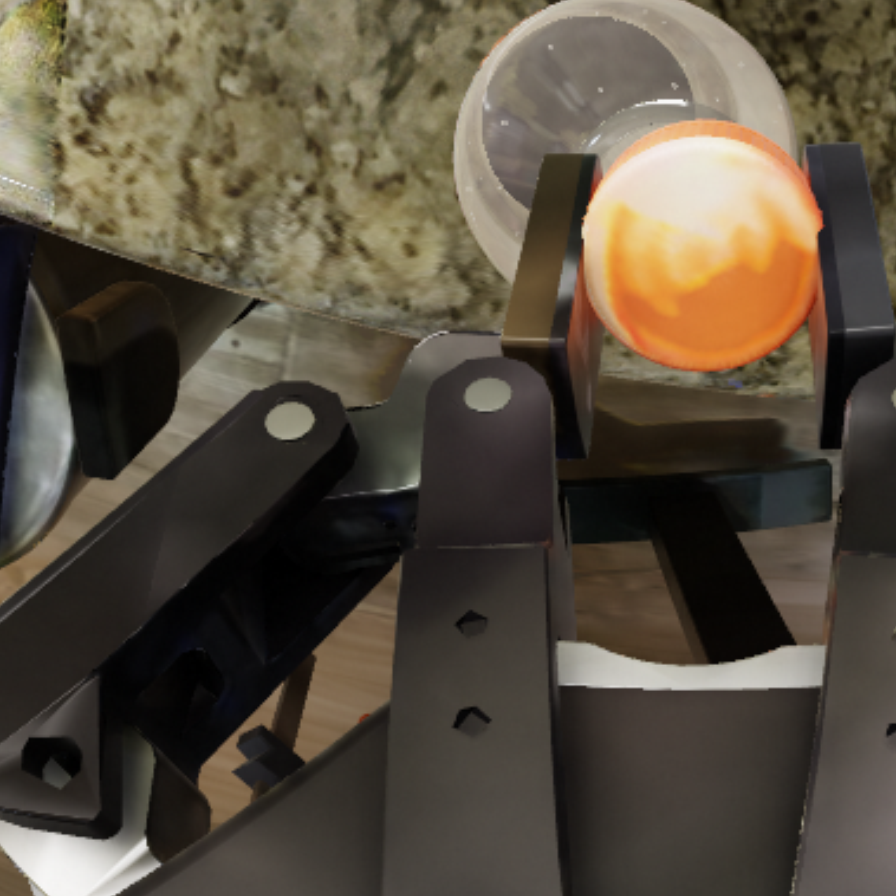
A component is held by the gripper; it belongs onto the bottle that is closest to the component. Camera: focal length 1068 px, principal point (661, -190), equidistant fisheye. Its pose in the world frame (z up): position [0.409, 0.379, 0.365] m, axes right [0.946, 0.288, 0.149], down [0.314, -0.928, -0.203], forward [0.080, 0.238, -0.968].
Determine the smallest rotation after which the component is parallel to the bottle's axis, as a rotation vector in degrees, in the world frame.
[-4, 11, 0]
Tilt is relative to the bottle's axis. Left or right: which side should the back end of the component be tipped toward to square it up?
Right
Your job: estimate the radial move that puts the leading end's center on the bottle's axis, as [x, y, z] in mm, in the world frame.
[0.2, -0.8, 0.0]
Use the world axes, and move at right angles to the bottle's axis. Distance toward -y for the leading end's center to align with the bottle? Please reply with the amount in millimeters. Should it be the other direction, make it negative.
+1
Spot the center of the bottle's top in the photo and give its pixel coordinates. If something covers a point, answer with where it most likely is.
(670, 203)
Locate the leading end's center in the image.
(704, 230)
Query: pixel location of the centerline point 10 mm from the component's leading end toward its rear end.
(703, 246)
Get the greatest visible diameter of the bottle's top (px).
212 px
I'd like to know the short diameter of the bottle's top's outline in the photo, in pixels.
202 px
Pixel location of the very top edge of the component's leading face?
(704, 119)
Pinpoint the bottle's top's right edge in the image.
(774, 199)
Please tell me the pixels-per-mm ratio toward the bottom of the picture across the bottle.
6.3
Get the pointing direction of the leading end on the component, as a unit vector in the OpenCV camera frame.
[0.05, 0.20, 0.98]
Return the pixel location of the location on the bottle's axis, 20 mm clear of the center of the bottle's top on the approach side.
(693, 226)
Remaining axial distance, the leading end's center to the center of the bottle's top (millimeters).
Can't tell exactly when looking along the axis: about 20 to 38 mm. A side view would help.
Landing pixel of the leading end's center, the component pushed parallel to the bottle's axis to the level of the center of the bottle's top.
(670, 198)
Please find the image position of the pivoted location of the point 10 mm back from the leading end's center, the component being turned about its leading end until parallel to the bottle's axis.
(720, 245)
